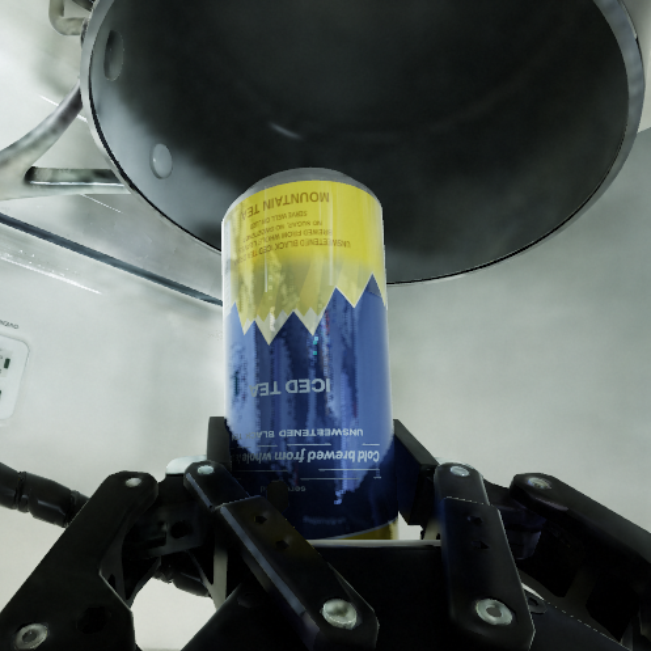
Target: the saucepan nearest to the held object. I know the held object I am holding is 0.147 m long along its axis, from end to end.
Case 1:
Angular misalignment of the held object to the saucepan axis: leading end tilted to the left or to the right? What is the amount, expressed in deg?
left, 13.4 degrees
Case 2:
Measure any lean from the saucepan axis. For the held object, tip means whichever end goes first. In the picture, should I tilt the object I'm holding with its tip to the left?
No
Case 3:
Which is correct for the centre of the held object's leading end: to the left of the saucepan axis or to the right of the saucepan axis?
left
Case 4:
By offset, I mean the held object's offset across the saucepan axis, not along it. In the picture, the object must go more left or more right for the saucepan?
More right
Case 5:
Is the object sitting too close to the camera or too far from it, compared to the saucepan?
Too far
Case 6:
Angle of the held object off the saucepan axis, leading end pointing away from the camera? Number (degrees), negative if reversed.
+0.6
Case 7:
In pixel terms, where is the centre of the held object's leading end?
(299, 208)
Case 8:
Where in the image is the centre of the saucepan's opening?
(325, 181)
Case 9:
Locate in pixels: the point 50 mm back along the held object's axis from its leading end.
(303, 340)
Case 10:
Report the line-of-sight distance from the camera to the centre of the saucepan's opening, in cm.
17.8 cm
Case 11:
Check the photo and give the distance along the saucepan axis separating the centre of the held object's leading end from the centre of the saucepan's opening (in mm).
5.4 mm
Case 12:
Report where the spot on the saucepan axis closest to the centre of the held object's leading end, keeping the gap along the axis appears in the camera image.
(322, 195)
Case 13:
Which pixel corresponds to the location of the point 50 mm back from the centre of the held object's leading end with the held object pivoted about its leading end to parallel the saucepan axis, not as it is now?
(270, 338)
